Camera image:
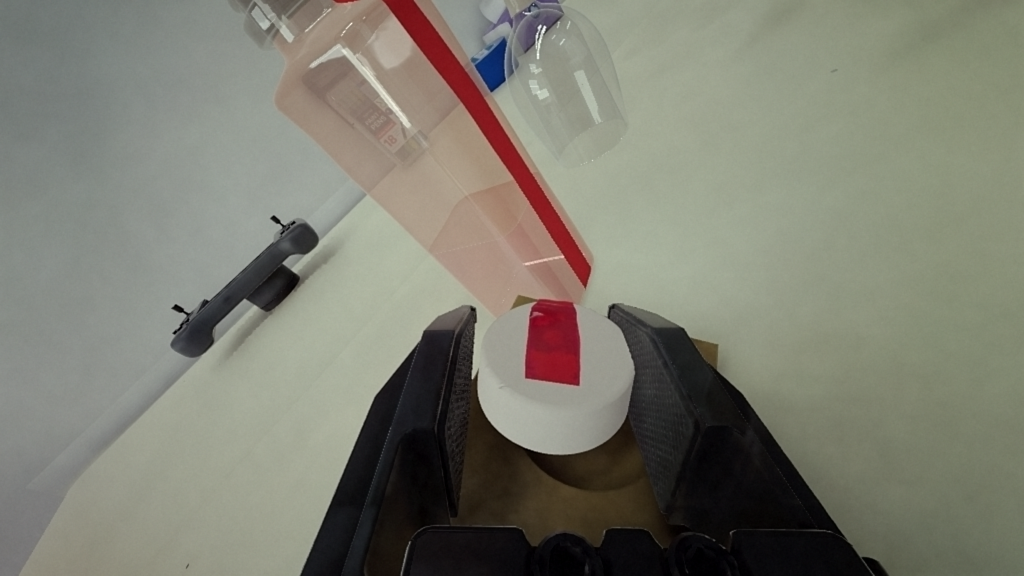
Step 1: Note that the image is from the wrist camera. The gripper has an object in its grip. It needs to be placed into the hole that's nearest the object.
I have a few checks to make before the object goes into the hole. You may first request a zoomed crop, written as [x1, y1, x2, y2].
[370, 146, 800, 576]
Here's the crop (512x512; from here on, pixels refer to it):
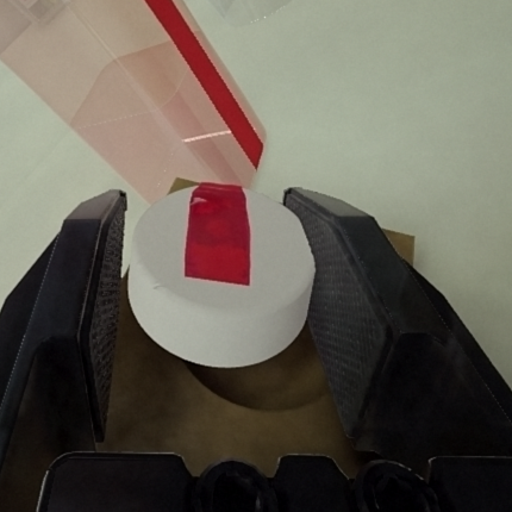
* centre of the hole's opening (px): (260, 309)
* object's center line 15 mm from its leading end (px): (223, 235)
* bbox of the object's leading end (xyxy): [128, 223, 307, 367]
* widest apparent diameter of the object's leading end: 181 px
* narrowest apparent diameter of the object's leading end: 142 px
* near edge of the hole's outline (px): (258, 410)
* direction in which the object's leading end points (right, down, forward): [-0.01, 0.81, 0.58]
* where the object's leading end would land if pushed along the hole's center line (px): (217, 293)
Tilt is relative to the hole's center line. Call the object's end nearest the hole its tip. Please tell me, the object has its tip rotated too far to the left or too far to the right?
Too far to the left.
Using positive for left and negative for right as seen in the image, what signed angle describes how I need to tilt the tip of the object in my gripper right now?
-4°
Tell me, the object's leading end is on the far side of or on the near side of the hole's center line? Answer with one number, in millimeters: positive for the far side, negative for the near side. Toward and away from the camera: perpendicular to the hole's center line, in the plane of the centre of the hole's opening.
+3.0
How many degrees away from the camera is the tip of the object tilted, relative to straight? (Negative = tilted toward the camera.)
-12°
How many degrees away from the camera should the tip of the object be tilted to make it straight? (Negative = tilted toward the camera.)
12°
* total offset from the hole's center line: 10.2 mm
